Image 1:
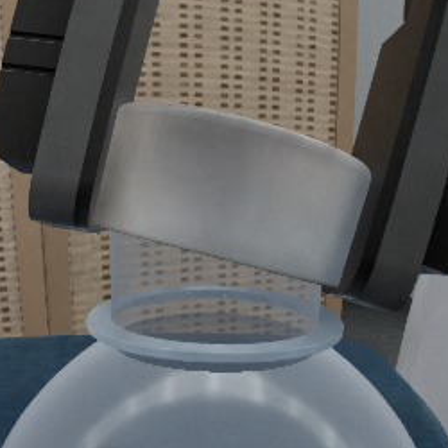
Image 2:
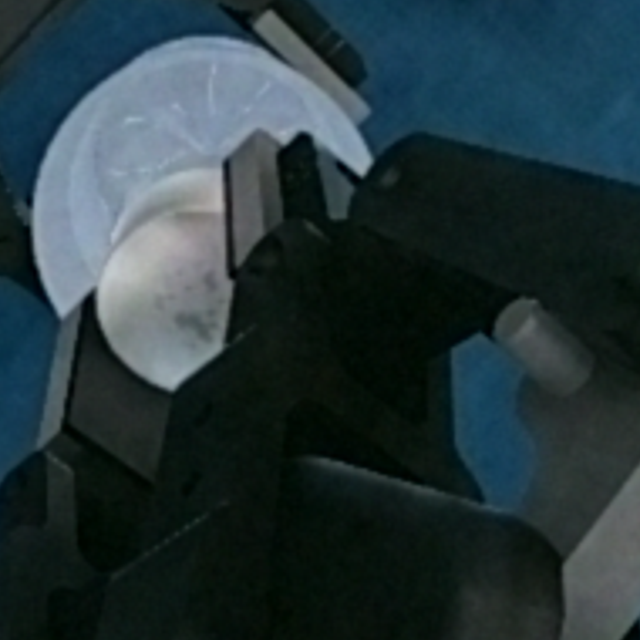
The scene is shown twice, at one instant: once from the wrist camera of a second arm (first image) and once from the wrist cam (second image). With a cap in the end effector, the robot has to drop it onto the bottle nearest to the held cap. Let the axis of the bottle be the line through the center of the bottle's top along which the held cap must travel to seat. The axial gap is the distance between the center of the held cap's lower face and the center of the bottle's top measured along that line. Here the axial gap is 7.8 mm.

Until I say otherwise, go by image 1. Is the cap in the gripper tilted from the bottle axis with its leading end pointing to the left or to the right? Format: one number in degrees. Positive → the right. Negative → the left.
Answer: -14
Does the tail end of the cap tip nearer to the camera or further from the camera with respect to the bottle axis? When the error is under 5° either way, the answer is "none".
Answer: Further
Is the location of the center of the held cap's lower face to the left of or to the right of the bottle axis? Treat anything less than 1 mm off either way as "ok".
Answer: ok
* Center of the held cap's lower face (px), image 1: x=214, y=251
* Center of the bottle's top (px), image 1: x=215, y=313
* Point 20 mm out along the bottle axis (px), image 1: x=217, y=151
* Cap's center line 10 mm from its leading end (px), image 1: x=236, y=172
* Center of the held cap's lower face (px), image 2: x=209, y=261
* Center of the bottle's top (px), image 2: x=208, y=251
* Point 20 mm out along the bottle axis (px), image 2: x=208, y=277
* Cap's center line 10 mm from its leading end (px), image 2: x=204, y=291
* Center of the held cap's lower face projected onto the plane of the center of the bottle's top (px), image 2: x=209, y=251
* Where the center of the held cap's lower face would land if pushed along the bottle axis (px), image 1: x=213, y=312
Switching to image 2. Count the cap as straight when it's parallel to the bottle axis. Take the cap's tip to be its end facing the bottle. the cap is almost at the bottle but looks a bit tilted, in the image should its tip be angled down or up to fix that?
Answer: its tip should be angled down.
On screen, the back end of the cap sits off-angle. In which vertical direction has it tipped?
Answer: Down
